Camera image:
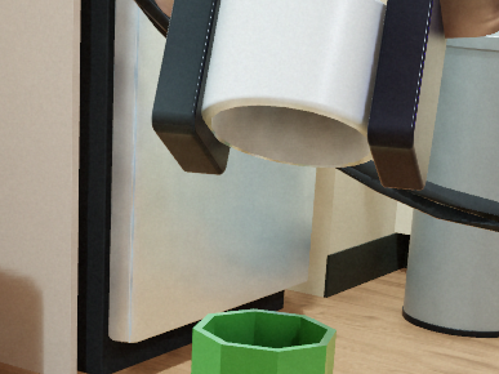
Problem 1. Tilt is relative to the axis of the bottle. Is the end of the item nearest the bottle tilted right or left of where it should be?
left

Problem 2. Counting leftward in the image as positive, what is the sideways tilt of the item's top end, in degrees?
-6°

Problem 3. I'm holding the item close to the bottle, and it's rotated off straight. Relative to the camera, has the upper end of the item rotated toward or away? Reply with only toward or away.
away

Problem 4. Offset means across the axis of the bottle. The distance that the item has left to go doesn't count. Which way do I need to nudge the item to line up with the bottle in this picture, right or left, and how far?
Left, 2.1 mm
